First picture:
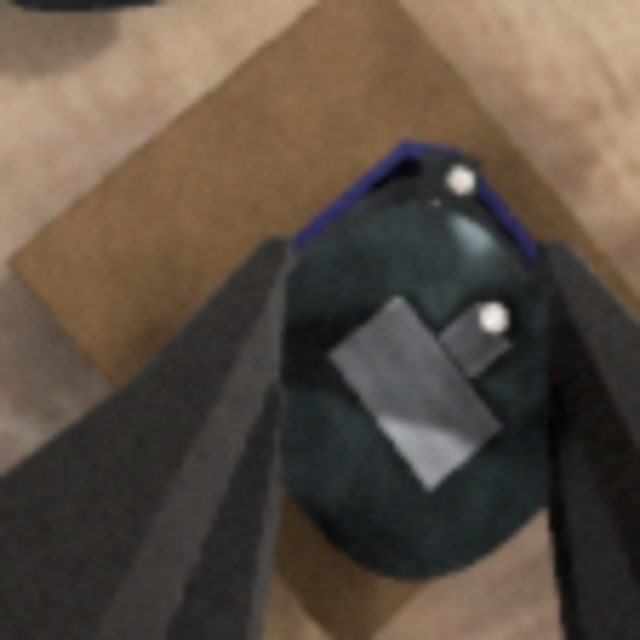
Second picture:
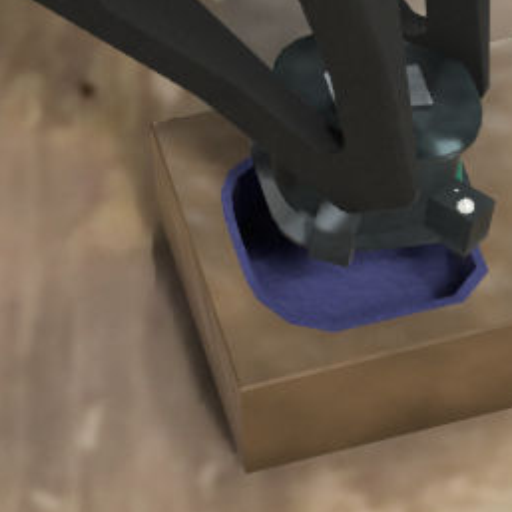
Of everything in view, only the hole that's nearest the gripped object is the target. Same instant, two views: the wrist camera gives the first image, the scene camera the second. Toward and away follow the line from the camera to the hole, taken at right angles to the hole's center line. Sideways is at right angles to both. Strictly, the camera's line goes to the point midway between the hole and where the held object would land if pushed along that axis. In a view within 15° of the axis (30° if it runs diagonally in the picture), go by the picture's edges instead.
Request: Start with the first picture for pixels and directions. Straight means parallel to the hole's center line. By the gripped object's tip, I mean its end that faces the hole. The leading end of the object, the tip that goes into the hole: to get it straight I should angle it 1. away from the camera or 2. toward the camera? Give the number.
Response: 2
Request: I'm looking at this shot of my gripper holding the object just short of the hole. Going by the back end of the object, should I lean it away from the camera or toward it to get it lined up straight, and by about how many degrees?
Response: Away from the camera, 10°
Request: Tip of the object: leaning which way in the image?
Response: Right
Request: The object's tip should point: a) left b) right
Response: a
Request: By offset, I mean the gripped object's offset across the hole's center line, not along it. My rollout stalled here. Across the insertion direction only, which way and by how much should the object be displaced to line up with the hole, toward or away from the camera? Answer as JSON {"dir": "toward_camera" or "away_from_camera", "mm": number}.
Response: {"dir": "away_from_camera", "mm": 3}
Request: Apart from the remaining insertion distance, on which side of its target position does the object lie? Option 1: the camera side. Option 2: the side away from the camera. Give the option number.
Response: 1
